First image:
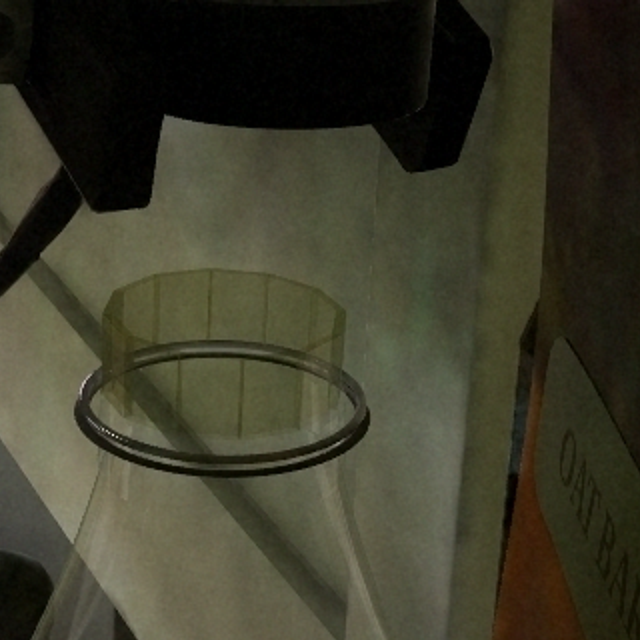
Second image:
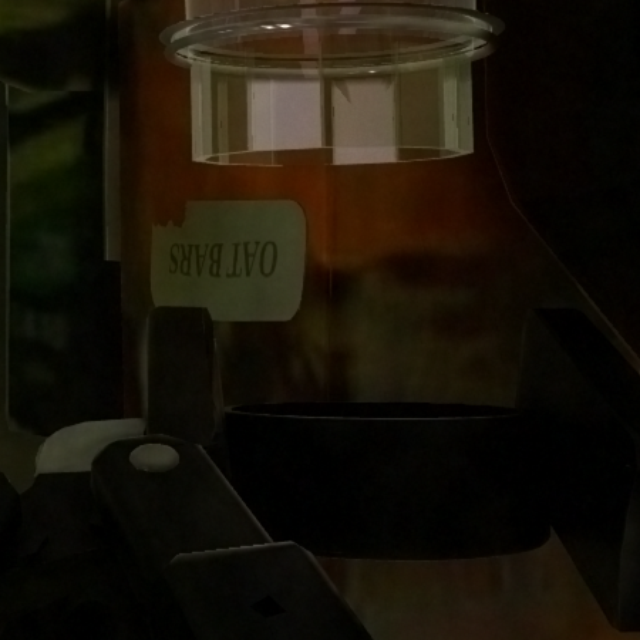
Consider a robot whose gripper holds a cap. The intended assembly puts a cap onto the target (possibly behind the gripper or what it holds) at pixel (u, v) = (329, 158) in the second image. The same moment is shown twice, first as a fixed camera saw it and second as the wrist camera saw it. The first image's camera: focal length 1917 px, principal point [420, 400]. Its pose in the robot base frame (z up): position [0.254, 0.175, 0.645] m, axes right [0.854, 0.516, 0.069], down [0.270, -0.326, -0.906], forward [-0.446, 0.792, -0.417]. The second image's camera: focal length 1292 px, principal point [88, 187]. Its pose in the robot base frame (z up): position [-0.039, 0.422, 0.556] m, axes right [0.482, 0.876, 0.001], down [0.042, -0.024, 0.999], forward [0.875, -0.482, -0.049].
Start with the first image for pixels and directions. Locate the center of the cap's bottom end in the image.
[280, 97]
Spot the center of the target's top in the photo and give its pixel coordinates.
[226, 310]
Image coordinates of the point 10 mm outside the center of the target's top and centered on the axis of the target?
[228, 241]
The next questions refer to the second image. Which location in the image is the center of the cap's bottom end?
[373, 406]
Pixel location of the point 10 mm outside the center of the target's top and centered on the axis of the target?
[329, 241]
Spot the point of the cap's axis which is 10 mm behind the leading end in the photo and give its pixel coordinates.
[376, 490]
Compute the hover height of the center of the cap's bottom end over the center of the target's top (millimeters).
30 mm
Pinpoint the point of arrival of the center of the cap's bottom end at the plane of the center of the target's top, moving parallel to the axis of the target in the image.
[370, 160]
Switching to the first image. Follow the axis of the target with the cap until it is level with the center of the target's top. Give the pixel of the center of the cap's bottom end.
[271, 312]
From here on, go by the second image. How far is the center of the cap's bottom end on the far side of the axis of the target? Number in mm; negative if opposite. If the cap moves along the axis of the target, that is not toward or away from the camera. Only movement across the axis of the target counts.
4
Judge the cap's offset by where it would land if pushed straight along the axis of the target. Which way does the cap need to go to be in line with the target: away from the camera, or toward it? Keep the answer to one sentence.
It needs to go toward the camera.
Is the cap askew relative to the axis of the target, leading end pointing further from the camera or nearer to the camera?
Further
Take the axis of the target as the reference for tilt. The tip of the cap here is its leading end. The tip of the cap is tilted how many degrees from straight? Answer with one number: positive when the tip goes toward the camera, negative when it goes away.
-3.1°
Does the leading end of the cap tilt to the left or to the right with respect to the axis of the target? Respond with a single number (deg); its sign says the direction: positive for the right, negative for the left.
-1.5
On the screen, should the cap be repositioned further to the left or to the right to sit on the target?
It should be repositioned further to the left.
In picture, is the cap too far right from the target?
Yes
